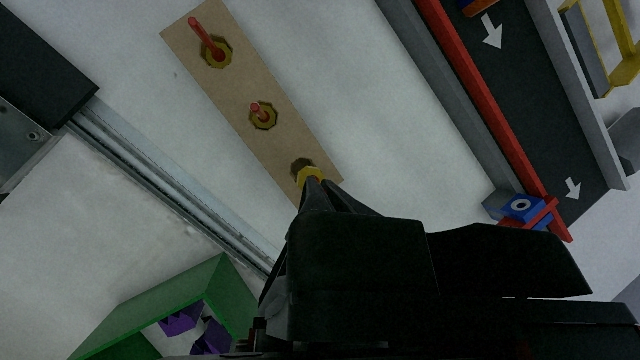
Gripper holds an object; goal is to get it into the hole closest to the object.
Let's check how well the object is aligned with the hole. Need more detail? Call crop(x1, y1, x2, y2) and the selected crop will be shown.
crop(260, 130, 360, 230)
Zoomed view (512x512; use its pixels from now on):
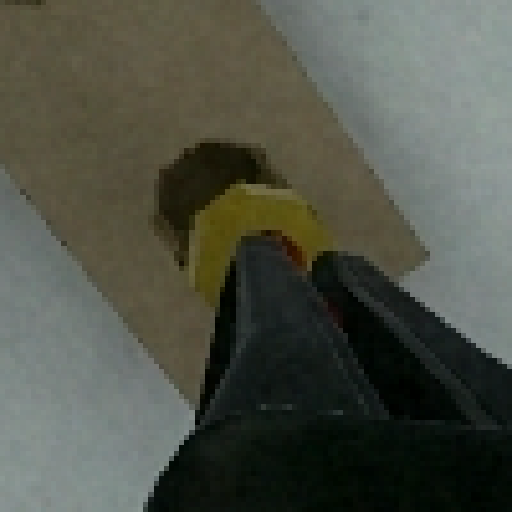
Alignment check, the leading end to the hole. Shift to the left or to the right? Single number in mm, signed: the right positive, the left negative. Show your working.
Leading end at (239, 231), hole at (221, 208)
Gap along the axis ≈ 17.6 mm
Pushed straight in, it lands at (229, 214)
Its miss has a component of 7.3 px to the right
Scale that way ≈ 5.23 px/mm
Offset = 7.3 / 5.23 = 1.4 mm
So: -1.4
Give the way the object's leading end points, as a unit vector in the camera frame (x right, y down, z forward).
[-0.20, -0.20, 0.96]
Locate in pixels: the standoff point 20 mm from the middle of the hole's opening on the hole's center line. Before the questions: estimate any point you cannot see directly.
(233, 226)
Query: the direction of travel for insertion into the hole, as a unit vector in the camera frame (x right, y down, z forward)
[-0.17, -0.20, 0.96]
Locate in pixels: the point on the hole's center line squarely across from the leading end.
(231, 224)
